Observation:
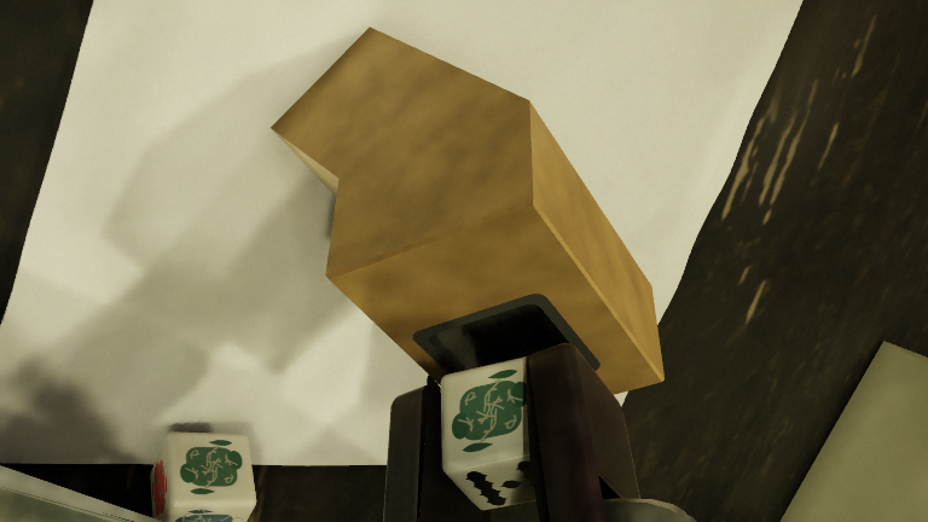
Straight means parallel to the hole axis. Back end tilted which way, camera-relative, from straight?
Away from the camera.
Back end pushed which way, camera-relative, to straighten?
Toward the camera.
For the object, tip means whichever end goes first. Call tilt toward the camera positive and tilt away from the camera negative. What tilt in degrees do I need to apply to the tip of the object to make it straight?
-2.3°
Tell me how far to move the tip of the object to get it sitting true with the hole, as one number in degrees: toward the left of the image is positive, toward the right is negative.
-3.1°
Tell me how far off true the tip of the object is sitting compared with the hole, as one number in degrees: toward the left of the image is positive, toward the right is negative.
3.1°
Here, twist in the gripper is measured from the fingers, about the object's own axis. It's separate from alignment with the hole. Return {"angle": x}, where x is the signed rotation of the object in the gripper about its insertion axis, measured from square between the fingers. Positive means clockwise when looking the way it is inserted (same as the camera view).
{"angle": 8.5}
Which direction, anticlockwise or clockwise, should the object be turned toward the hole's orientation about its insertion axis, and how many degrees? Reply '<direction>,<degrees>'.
anticlockwise,8.9
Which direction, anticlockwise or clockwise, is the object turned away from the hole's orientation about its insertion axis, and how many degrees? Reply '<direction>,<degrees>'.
clockwise,8.9
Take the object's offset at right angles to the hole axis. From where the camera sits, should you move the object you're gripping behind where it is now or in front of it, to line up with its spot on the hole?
Behind
